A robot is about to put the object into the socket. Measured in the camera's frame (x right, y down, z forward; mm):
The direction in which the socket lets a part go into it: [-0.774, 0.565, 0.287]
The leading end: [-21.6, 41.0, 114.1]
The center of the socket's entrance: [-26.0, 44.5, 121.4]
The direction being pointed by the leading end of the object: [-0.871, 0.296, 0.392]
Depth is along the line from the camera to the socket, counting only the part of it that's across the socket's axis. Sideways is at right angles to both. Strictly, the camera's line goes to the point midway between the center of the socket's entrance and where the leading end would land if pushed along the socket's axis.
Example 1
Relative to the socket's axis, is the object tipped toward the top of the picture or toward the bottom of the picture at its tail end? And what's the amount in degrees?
17° down

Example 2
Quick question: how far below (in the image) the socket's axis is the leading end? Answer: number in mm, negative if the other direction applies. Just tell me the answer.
+0.9

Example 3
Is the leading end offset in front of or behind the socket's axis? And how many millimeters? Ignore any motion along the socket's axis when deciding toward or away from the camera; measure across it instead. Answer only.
5.3 mm in front

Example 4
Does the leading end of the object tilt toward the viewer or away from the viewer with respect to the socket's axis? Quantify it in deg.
4° away
